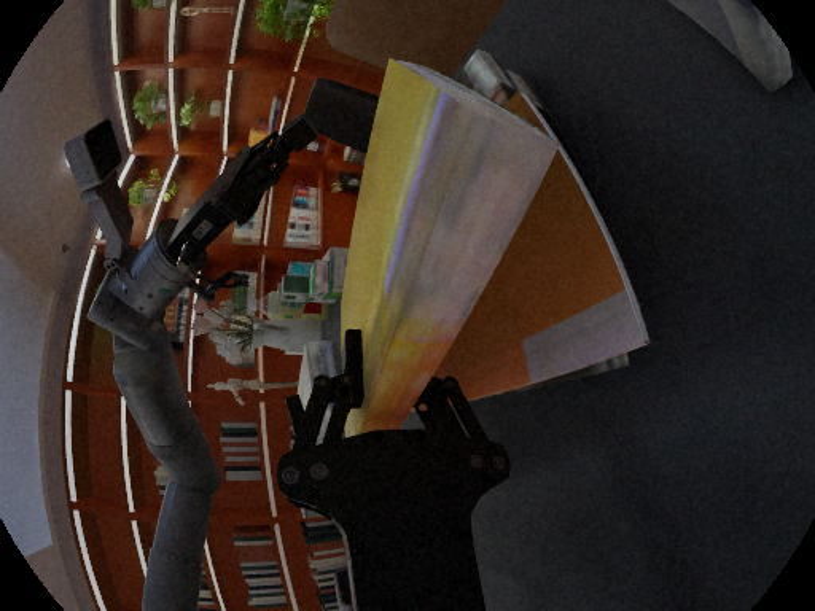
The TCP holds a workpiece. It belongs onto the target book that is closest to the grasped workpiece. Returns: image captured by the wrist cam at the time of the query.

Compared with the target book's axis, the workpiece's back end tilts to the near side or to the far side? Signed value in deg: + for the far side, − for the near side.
10

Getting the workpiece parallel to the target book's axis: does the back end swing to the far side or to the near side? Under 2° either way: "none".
Near side

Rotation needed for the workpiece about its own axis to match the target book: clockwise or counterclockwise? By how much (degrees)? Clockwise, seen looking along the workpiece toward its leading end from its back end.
Clockwise, 19°

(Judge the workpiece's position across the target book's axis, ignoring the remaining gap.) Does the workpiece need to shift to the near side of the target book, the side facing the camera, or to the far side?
far

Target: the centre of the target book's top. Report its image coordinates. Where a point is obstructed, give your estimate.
[451, 284]

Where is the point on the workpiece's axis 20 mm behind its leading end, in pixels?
[361, 273]

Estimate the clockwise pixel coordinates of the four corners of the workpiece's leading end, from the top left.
[423, 65], [563, 145], [376, 463], [362, 304]

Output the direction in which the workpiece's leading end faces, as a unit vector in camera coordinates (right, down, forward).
[0.96, 0.06, 0.28]

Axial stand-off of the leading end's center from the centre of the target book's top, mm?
46.1 mm

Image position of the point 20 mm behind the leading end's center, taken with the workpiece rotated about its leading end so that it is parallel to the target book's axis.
[362, 273]

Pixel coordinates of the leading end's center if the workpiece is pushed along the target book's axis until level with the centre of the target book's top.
[464, 282]
